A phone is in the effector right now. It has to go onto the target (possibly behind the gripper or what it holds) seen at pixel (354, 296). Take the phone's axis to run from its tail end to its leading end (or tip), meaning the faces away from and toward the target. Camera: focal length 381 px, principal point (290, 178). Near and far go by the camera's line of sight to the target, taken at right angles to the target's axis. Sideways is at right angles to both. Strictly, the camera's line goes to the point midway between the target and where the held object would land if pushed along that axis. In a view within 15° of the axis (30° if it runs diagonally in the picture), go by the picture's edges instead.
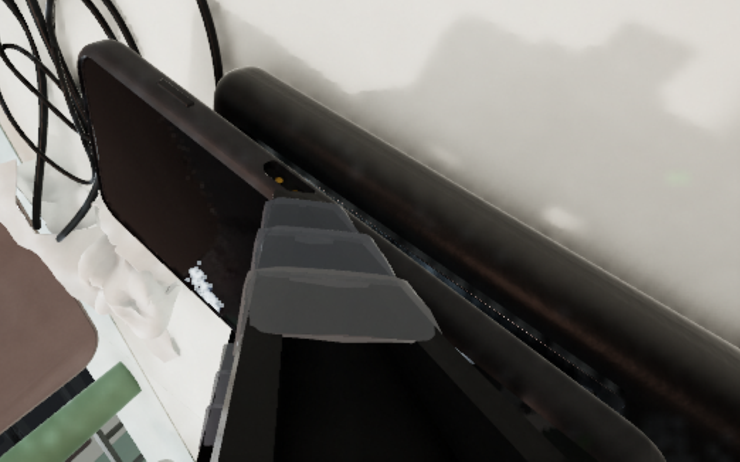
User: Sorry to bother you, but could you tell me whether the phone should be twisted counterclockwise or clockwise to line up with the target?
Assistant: Counterclockwise

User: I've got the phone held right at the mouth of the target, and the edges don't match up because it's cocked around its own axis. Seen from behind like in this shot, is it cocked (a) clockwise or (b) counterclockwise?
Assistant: a

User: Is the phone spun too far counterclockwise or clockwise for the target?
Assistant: Clockwise

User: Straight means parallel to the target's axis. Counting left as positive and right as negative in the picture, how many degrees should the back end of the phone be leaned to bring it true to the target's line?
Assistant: 3.4°

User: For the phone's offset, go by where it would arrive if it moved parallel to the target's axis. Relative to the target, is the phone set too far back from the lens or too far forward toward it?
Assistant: Too far forward toward the lens, 4 mm.

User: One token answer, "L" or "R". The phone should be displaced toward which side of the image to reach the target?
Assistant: R

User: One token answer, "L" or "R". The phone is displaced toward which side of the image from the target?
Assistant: L
